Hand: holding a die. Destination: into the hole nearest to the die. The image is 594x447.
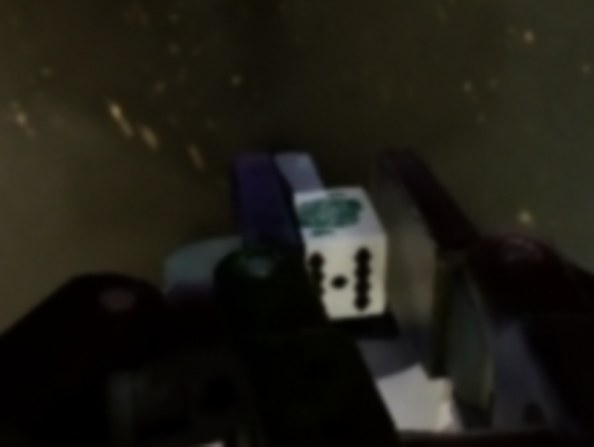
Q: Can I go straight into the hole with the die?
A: No. Turn the die 4° clockwise, as seen from its tail end. Then push it straight in.
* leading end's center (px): (327, 292)
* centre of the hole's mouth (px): (329, 303)
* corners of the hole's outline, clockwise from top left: (274, 276), (369, 272), (389, 333), (285, 338)
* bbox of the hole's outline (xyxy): [274, 272, 389, 338]
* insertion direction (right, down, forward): [0.02, 0.86, 0.51]
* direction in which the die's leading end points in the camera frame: [0.05, 0.86, 0.51]
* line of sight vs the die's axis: 53°
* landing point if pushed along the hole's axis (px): (327, 303)
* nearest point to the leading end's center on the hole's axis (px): (330, 292)
